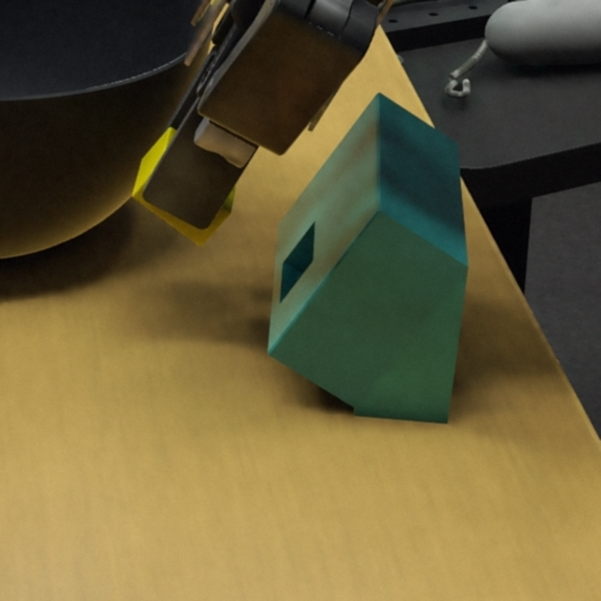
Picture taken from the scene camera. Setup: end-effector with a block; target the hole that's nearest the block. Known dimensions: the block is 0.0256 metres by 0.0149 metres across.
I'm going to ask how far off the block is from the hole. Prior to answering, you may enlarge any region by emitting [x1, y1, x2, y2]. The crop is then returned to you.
[60, 140, 340, 420]
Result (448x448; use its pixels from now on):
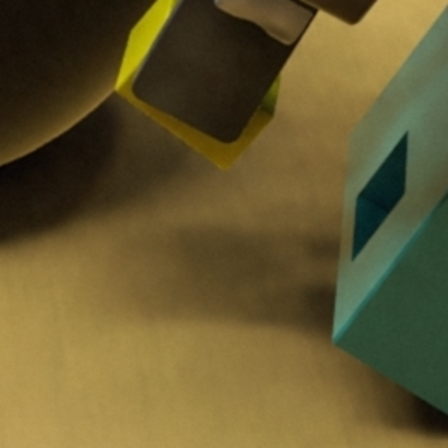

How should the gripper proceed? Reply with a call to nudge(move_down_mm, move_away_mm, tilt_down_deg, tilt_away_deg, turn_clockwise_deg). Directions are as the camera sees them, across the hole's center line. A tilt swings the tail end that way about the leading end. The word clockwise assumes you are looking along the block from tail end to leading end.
nudge(0.6, -7.8, 4, 2, -3)

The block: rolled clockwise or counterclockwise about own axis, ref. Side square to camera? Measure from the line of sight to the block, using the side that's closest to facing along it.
clockwise
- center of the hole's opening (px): (380, 195)
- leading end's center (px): (256, 114)
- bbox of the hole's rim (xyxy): [351, 128, 408, 264]
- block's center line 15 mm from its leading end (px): (192, 67)
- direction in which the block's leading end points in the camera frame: [0.78, 0.57, 0.26]
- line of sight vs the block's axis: 78°
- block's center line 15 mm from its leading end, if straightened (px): (189, 72)
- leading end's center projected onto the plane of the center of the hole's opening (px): (373, 188)
